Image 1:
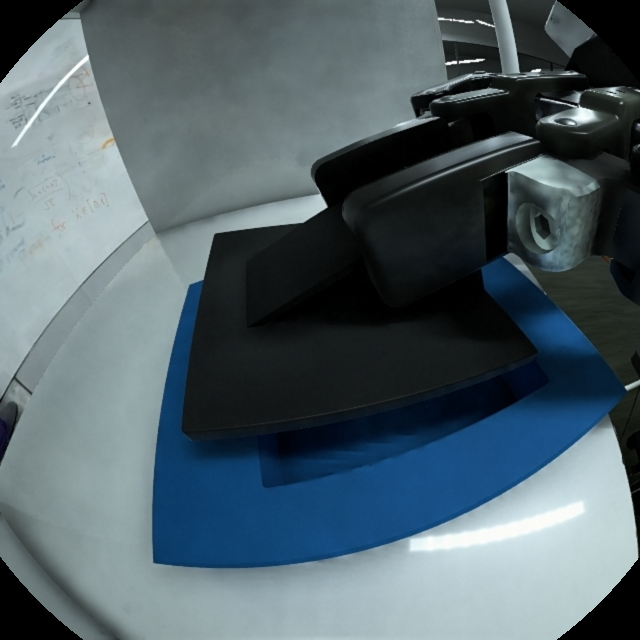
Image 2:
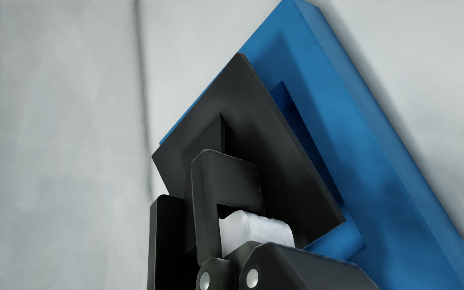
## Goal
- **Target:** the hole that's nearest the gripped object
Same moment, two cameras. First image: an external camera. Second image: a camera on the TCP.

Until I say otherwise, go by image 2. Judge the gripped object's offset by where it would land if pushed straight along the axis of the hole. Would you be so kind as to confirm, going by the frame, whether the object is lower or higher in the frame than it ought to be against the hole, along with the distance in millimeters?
Higher, 7.4 mm
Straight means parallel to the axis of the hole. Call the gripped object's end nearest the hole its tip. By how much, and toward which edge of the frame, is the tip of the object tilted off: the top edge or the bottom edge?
9.3° toward the top edge
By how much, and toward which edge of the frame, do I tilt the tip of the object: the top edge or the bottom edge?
9.3° toward the bottom edge
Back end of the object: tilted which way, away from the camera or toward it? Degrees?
Toward the camera, 4.0°
